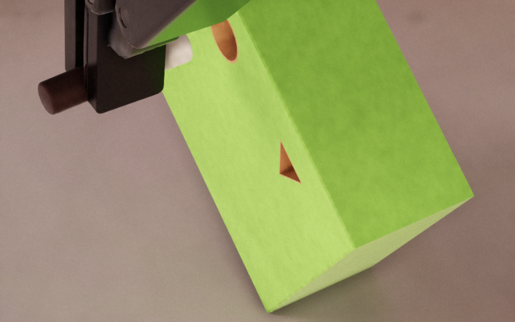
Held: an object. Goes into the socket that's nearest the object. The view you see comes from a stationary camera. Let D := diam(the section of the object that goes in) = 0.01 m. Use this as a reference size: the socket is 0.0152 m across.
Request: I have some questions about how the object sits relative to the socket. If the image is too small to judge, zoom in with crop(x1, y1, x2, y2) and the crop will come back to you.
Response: crop(160, 0, 270, 110)
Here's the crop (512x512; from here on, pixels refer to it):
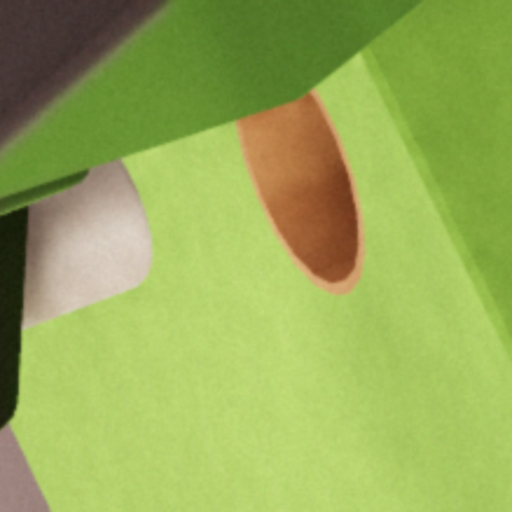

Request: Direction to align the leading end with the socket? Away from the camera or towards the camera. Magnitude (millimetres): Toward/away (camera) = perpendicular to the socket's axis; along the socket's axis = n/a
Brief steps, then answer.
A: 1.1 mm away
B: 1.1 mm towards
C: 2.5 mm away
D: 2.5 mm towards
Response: Leading end at x=117, y=207, socket at x=298, y=168
Gap along the axis ≈ 13.1 mm
Pushed straight in, it lands at x=302, y=138
Its miss has a component of 14.5 px towards the camera
Scale that way ≈ 5.89 px/mm
Offset = 14.5 / 5.89 = 2.5 mm
Answer: C

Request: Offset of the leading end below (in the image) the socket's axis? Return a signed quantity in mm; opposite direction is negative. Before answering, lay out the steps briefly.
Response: Leading end at x=117, y=207, socket at x=298, y=168
Gap along the axis ≈ 13.1 mm
Pushed straight in, it lands at x=302, y=138
Its miss has a component of 26.0 px up in the image
Scale that way ≈ 16.05 px/mm
Offset = 26.0 / 16.05 = 1.6 mm
Answer: -1.6

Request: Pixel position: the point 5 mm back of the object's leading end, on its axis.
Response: x=46, y=233

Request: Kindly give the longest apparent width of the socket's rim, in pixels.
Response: 245 px

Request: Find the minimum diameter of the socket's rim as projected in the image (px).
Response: 90 px

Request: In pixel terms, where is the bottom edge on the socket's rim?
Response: x=340, y=283

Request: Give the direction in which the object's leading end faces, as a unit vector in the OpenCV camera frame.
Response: [0.85, -0.36, 0.38]

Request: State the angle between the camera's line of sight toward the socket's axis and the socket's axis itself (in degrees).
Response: 68 degrees

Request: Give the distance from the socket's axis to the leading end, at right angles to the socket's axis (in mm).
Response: 2.9 mm
